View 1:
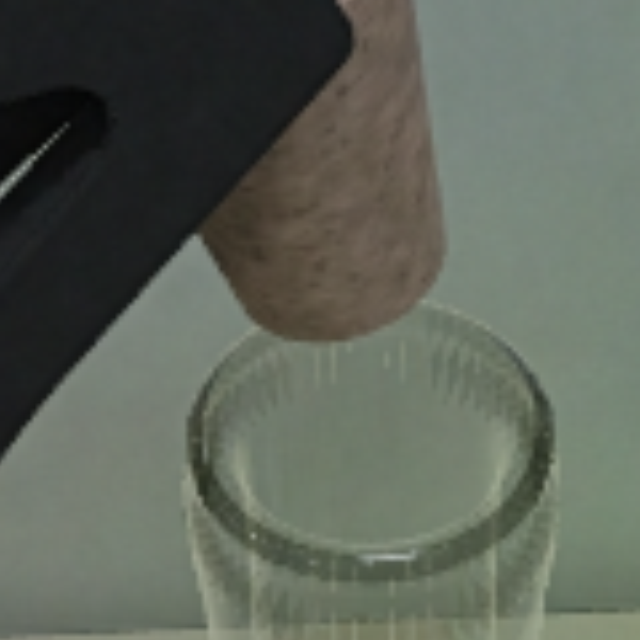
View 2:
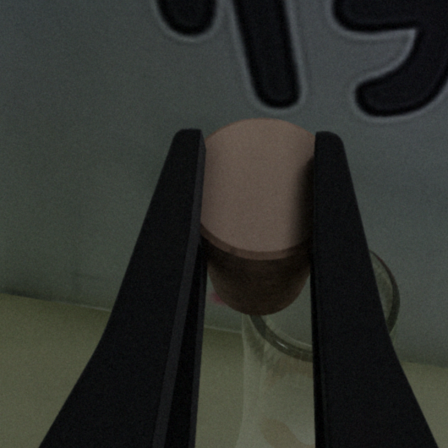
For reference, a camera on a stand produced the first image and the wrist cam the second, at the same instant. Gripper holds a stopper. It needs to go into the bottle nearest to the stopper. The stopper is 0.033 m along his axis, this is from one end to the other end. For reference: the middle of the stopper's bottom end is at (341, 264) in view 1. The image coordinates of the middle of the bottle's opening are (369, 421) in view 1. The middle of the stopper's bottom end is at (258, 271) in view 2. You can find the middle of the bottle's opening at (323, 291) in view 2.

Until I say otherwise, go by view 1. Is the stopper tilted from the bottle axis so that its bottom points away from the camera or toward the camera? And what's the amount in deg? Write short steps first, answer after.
If it were straight, the stopper would be seen about 45° from end-on
It's seen about 43° from end-on
Its back end leans 45 - 43 = 2° toward the camera, so its bottom points away from the camera
So: 2° away

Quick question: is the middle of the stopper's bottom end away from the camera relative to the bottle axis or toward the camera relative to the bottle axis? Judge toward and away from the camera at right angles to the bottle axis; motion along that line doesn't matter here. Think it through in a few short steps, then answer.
View 1: bottom at (341, 264), bottle at (369, 421)
View 2: bottom at (258, 271), bottle at (323, 291)
Let g be the gap along the axis, d the offset away from view 1's camera, and s the offset to the right in view 1
s ≈ -1.7 mm
In view 1 it looks 12.1 mm out along the axis: 0.64 g + 0.77 d + 0.01 s = 12.1
In view 2 it looks -11.7 mm across the axis (right is positive): -1.0 d + 0.06 s = -11.7
Solving: g = 5.0 mm, d = 11.6 mm
So: Away

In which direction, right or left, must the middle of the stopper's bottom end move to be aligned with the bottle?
Right

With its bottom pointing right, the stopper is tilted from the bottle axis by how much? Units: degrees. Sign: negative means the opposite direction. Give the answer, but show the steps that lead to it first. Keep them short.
Bottom at (341, 264)
10 mm back along its center line: (309, 176)
If it were straight, that would be at (336, 168)
The difference has a component of 26.7 px left
At about 13.7 px/mm, that's 26.7 / 13.7 = 1.9 mm
Its back end leans asin(1.9 / 10) = 11° that way, so its bottom points right
So: +11
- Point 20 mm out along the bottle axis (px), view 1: (362, 230)
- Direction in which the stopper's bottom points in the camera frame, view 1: [0.28, 0.60, 0.75]
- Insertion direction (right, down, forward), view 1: [0.08, 0.66, 0.75]
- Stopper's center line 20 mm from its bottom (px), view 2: (260, 223)
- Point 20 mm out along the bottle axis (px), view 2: (332, 224)
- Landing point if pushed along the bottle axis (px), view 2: (258, 287)
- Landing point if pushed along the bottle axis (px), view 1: (343, 309)

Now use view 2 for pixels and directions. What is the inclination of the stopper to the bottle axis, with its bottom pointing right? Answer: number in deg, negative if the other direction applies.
-1
